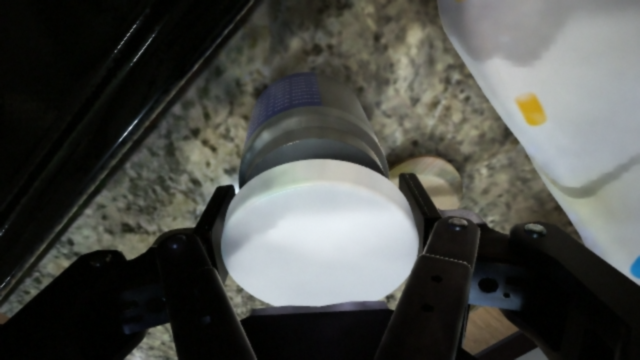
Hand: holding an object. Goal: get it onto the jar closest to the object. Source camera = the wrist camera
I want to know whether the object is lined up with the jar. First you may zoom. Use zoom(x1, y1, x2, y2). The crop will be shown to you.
zoom(190, 70, 480, 360)
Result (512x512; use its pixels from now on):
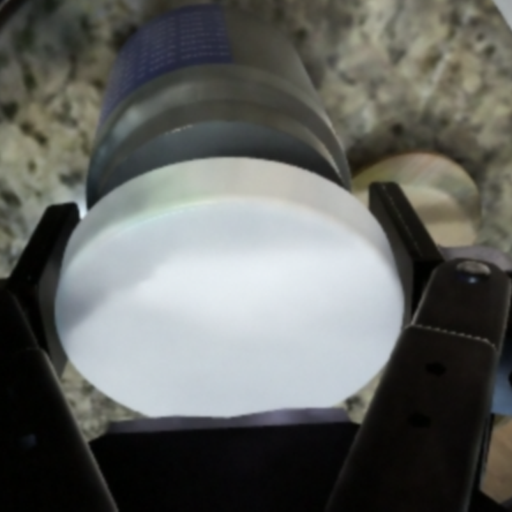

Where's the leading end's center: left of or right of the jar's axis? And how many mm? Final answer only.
0.1 mm right

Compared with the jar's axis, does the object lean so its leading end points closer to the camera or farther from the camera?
Closer

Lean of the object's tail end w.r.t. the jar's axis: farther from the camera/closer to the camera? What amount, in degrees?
7.8° farther

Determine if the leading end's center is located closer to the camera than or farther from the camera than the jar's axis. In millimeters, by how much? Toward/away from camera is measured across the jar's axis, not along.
0.4 mm farther

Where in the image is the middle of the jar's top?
x=224, y=242

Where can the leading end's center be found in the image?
x=229, y=290

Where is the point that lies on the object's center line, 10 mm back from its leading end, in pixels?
x=229, y=329

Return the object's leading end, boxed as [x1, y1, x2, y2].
[62, 156, 394, 387]

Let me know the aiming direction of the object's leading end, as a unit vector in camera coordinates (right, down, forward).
[-0.01, -0.63, 0.78]

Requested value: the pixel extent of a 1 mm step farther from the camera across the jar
3.7

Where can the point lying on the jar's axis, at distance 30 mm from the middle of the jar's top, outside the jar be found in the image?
x=232, y=338

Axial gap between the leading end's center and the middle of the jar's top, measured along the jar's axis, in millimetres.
15.9 mm

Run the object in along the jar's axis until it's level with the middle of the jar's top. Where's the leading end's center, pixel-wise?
x=224, y=244

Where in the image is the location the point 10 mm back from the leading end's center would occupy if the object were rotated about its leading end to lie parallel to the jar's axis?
x=232, y=324
